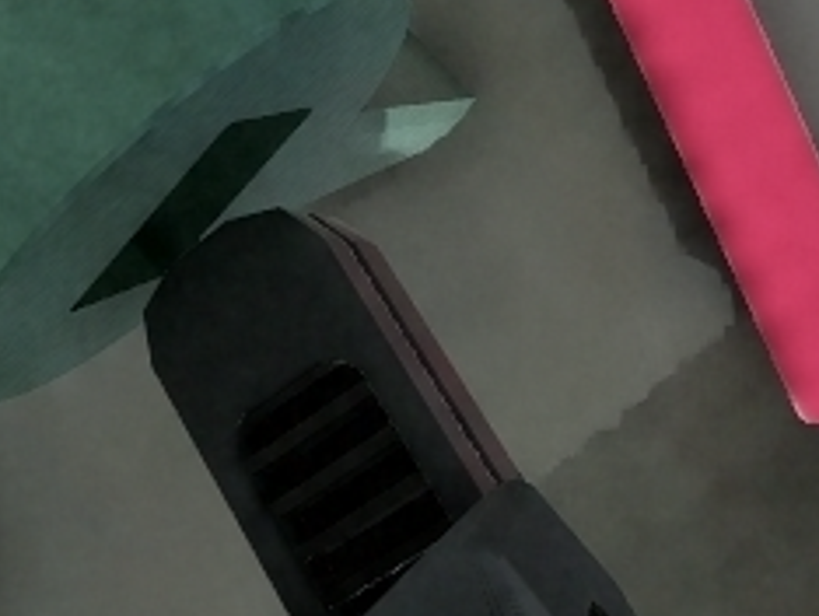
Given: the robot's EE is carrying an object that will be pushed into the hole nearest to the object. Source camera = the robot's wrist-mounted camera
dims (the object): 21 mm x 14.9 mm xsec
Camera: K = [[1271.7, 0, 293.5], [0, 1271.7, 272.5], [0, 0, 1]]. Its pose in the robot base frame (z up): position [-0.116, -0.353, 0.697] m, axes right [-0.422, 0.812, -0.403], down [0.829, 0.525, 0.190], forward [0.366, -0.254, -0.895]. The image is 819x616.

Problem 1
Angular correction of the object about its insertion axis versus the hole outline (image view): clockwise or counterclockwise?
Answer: counterclockwise
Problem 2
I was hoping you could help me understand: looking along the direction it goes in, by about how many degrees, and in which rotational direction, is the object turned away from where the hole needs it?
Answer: 8° clockwise
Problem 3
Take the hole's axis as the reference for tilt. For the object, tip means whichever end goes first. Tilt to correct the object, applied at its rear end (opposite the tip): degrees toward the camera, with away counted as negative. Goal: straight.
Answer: -7°
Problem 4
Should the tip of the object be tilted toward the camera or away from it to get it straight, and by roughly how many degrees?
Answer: Toward the camera, 7°
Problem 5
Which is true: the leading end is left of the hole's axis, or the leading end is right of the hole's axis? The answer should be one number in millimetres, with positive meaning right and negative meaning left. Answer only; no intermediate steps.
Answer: 0.2
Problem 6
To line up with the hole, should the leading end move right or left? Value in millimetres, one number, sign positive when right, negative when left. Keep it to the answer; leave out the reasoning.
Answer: -0.2
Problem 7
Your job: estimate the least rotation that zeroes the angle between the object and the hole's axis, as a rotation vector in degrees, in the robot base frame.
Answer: [-11, 3, 7]
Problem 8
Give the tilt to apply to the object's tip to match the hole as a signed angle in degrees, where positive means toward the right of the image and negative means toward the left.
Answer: -11°
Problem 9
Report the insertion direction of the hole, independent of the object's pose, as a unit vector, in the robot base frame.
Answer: [-0.27, -0.96, 0.00]
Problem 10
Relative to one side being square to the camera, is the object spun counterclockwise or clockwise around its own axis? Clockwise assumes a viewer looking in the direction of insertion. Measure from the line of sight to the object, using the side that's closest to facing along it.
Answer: counterclockwise
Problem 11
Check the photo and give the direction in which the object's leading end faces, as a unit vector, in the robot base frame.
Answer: [-0.38, -0.90, -0.20]
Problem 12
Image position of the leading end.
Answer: (232, 245)
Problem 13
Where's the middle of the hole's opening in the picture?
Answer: (194, 207)
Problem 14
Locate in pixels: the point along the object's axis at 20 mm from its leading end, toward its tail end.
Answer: (337, 423)
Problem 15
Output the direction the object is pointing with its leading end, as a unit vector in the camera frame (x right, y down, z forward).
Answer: [-0.50, -0.83, 0.27]
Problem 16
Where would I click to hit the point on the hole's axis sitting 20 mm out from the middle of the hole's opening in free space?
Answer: (333, 359)
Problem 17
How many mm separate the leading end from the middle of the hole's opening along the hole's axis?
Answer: 5.2 mm
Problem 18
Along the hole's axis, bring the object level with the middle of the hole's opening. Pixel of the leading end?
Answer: (196, 206)
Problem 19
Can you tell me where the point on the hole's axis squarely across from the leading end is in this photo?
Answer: (230, 246)
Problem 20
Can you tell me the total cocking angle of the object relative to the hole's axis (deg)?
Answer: 13
